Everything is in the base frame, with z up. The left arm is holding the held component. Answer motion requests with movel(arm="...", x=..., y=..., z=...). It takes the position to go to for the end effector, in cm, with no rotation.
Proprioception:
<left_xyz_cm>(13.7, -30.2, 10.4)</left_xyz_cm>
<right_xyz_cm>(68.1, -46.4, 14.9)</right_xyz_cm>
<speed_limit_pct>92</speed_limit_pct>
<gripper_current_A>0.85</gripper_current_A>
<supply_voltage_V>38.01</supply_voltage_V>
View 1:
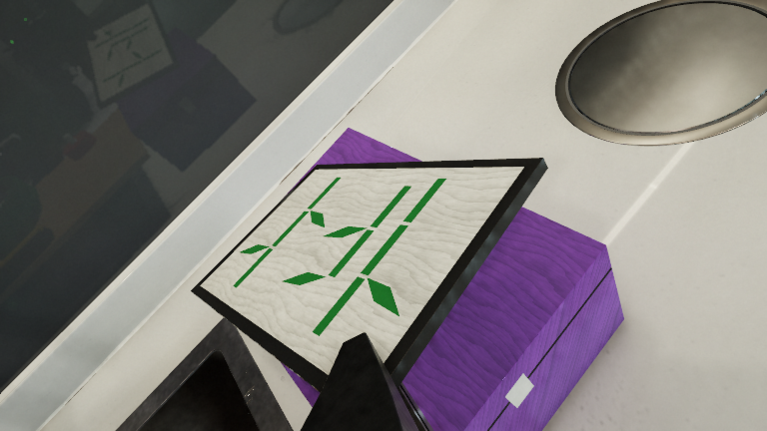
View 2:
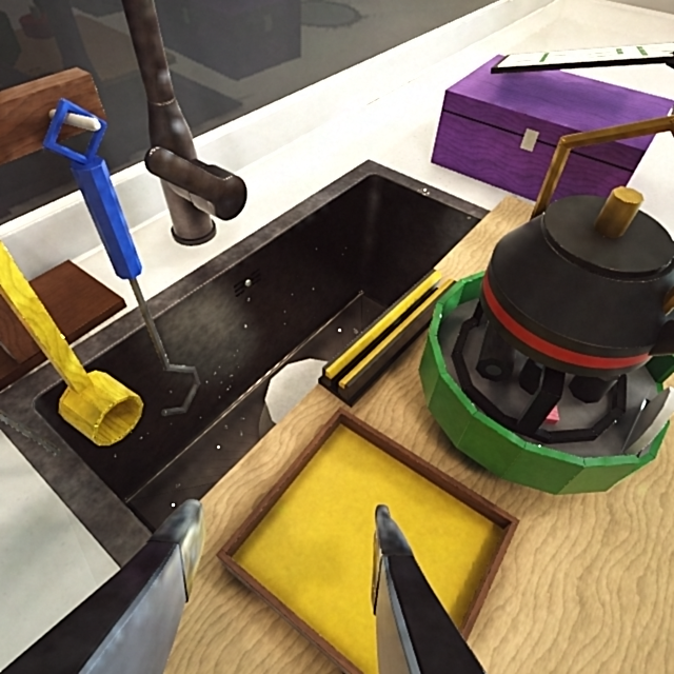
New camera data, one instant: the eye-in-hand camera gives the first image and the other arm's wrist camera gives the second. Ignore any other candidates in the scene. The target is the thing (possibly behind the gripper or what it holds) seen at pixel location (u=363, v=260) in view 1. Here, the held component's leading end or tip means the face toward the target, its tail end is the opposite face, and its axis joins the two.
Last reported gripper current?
0.85 A
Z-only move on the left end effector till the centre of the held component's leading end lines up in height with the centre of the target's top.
movel(arm="left", x=13.7, y=-30.2, z=6.3)
